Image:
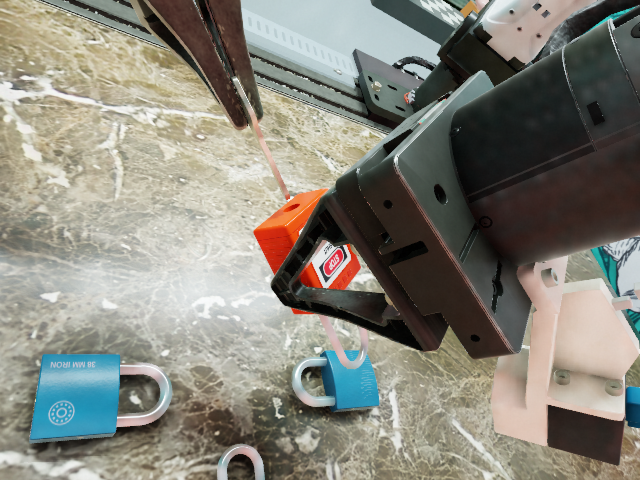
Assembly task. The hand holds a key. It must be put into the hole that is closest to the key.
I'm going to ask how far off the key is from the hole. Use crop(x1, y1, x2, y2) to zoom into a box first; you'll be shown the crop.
crop(230, 120, 330, 220)
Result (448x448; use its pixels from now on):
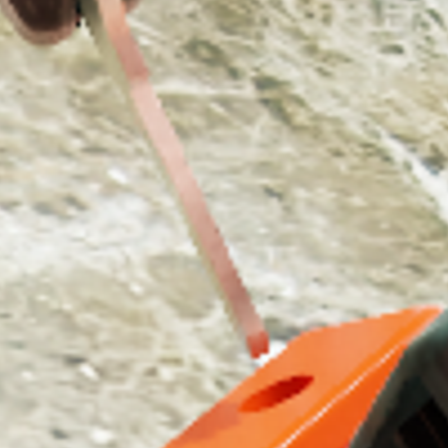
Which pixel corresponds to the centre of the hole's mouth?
x=275, y=393
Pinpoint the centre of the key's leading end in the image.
x=260, y=354
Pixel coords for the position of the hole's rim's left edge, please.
x=237, y=411
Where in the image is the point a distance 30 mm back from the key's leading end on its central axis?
x=130, y=74
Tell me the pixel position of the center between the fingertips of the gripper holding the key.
x=90, y=16
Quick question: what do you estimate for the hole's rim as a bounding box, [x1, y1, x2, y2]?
[237, 374, 314, 413]
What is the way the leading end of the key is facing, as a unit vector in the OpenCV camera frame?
[0.39, 0.87, 0.31]
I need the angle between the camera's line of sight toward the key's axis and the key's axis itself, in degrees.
78.5°
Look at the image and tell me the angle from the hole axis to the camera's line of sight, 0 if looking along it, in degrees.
75.3°
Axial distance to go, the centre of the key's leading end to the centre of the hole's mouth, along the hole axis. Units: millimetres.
4.4 mm
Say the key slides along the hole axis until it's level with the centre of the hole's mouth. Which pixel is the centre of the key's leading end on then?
x=278, y=393
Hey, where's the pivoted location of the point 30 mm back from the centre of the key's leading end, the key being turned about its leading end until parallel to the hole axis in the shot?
x=133, y=74
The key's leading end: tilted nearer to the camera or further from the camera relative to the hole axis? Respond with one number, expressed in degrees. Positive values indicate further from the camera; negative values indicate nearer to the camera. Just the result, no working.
-2.0
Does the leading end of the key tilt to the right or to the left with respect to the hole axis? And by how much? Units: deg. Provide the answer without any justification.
right, 0.5°
